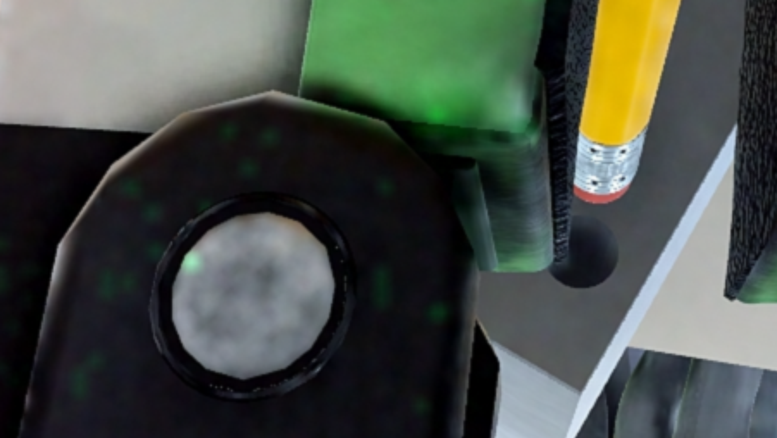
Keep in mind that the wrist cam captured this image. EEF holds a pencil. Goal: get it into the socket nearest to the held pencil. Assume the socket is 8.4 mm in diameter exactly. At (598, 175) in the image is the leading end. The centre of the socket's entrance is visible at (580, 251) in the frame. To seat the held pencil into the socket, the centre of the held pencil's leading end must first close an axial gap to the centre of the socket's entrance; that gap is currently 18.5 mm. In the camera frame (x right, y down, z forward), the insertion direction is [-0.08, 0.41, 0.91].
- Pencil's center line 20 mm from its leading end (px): (614, 93)
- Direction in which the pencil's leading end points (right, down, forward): [-0.06, 0.41, 0.91]
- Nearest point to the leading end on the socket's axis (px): (594, 194)
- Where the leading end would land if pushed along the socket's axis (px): (583, 233)
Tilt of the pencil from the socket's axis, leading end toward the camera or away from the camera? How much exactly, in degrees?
0°
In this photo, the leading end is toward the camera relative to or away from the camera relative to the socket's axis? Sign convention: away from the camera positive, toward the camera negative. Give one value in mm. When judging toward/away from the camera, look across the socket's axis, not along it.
2
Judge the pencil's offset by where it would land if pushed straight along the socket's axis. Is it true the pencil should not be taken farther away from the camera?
Yes
